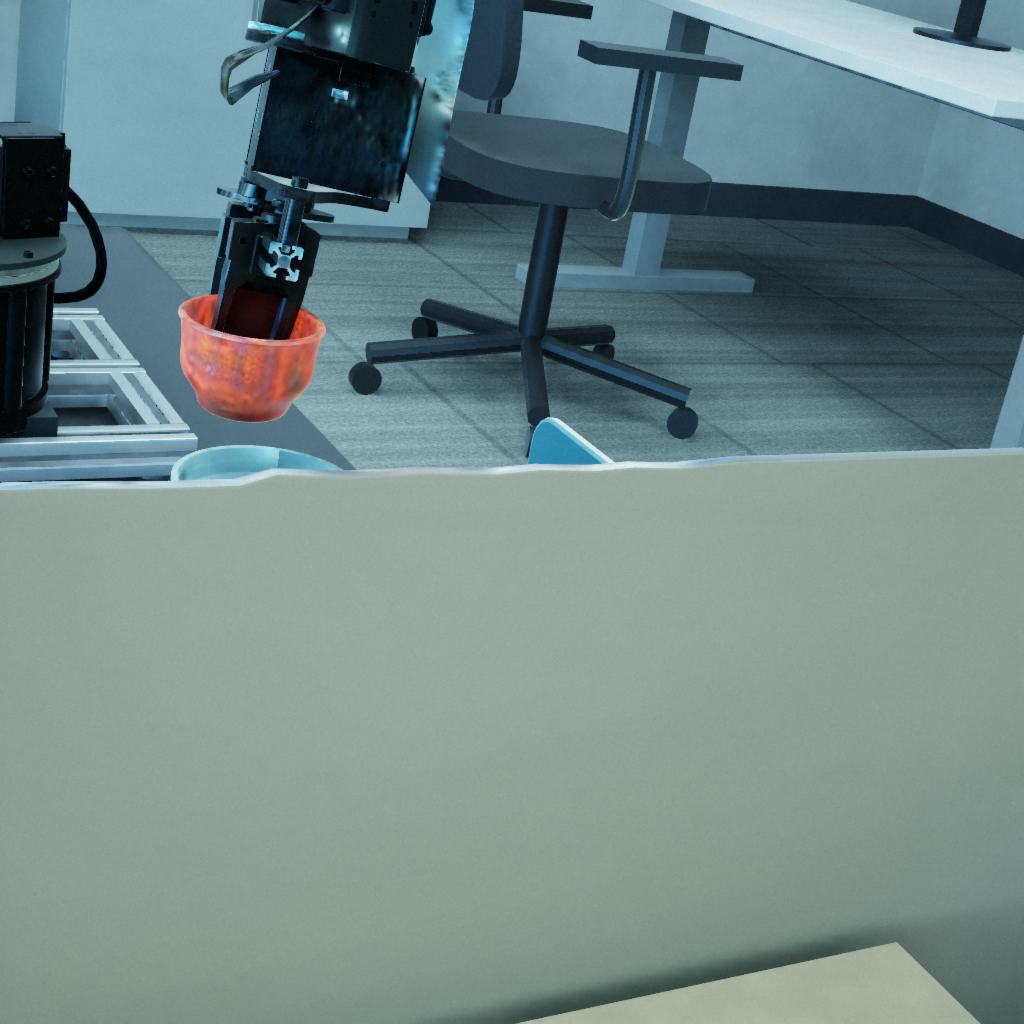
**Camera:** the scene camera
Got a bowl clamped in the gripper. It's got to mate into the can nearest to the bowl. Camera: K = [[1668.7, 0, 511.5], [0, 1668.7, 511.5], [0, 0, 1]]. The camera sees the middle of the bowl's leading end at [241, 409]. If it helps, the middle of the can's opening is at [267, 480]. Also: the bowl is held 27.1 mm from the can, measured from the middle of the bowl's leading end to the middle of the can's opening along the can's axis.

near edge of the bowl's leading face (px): [239, 424]
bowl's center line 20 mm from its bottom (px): [248, 351]
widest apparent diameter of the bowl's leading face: 88 px
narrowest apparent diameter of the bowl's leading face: 31 px
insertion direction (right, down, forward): [-0.17, 0.91, 0.38]
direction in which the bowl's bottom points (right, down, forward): [-0.18, 0.91, 0.38]
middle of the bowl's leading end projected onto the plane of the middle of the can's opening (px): [233, 484]
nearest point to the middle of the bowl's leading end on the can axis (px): [276, 406]
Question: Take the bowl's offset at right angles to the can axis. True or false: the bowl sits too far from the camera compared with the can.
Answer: False
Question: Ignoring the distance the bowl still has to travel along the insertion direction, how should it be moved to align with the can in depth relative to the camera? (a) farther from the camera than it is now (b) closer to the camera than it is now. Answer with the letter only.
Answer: a
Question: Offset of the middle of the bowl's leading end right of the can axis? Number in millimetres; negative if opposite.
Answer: -11.0
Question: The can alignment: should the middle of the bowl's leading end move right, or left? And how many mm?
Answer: 11.0 mm right
